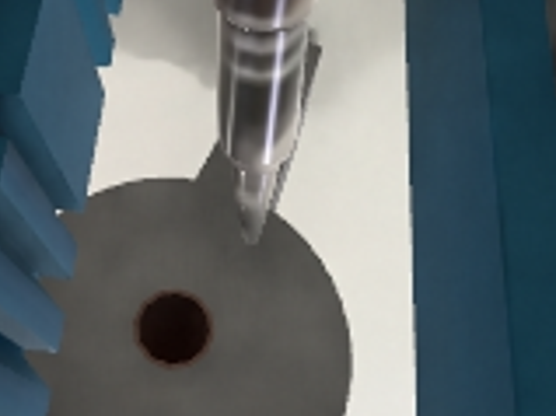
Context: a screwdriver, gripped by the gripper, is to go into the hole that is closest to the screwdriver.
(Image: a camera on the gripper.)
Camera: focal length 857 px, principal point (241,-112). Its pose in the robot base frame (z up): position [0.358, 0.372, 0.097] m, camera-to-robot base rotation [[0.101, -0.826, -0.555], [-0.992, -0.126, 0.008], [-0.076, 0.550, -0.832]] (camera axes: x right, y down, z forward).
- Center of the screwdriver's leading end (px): (251,238)
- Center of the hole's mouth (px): (173,327)
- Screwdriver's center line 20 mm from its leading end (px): (257,115)
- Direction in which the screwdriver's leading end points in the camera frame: [-0.02, 0.82, 0.56]
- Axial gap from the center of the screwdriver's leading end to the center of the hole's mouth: 0.6 cm
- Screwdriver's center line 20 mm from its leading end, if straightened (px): (280,115)
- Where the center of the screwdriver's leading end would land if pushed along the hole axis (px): (244,267)
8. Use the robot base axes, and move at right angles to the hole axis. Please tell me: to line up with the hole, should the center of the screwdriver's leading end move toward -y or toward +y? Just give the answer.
+y
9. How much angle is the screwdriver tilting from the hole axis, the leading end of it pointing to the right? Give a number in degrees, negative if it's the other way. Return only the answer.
+6
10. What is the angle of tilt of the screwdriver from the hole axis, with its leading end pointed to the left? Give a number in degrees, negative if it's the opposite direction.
-6
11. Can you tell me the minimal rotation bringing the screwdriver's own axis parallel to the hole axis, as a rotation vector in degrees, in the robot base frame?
[0, 1, -6]
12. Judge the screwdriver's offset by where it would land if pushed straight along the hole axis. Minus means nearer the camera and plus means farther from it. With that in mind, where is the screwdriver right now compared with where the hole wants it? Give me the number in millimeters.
+9 mm
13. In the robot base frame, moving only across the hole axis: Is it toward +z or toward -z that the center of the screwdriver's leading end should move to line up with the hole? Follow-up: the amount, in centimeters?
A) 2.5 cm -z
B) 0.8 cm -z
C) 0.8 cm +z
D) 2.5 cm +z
C
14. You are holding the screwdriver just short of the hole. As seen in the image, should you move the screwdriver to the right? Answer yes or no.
No
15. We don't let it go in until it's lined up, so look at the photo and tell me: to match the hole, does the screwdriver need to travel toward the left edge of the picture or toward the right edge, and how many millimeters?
Toward the left edge, 6 mm
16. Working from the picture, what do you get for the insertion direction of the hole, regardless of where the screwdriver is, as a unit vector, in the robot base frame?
[-1.00, 0.03, 0.00]
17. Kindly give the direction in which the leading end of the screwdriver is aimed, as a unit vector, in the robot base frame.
[-1.00, -0.08, -0.01]
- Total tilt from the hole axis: 6°
